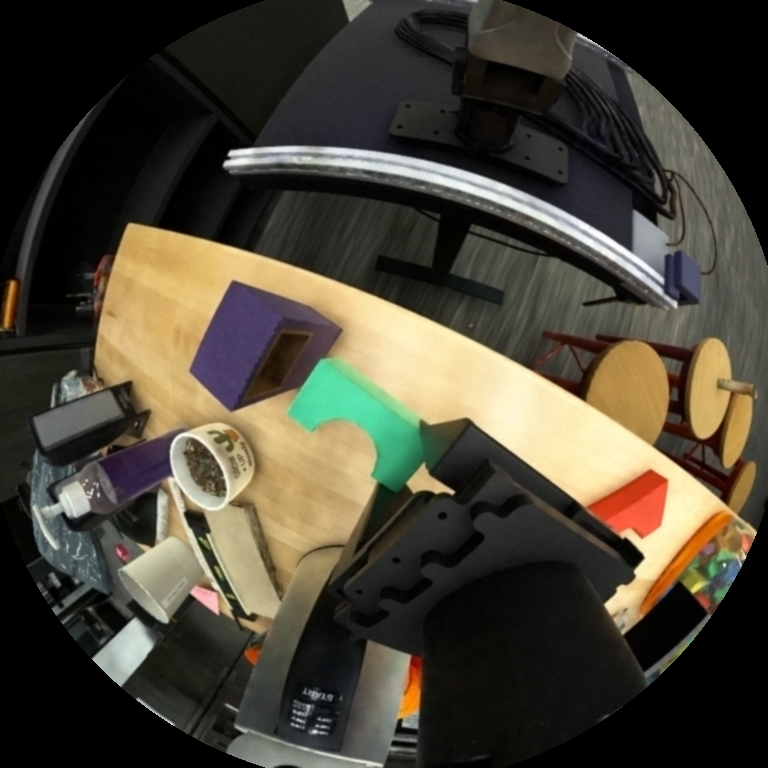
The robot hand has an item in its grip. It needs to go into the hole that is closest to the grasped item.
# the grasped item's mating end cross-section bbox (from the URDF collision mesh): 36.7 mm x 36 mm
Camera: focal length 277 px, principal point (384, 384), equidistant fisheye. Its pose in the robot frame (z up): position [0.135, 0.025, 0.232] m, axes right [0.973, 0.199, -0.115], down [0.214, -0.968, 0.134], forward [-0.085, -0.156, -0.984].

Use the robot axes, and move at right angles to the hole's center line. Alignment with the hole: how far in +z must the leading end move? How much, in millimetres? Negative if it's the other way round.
4
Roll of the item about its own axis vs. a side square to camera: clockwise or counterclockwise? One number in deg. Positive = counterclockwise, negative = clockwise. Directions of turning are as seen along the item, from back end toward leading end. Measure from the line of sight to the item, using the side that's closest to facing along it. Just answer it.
17.1
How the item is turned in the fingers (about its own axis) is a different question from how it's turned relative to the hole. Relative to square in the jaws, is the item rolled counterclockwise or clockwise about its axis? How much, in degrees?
Clockwise, 1.1 degrees
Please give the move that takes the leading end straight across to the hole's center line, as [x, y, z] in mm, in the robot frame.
[-0.8, -1.9, 4.2]
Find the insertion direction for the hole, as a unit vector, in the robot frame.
[-0.91, 0.41, 0.00]
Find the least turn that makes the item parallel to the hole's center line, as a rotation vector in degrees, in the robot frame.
[0, 0, 0]
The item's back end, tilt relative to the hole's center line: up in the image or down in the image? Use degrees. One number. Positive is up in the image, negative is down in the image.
-0.2
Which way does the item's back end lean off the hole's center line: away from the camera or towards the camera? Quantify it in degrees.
Towards, 0.4 degrees
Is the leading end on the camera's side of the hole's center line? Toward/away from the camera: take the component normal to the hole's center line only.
No
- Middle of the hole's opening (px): (280, 363)
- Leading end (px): (314, 383)
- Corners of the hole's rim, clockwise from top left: (281, 333), (310, 335), (279, 386), (246, 397)
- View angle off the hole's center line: 69.5 degrees
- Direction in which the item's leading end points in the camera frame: [-0.81, -0.59, 0.02]
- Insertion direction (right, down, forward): [-0.81, -0.59, 0.01]
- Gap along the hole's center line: 23 mm
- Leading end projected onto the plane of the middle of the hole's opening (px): (285, 360)
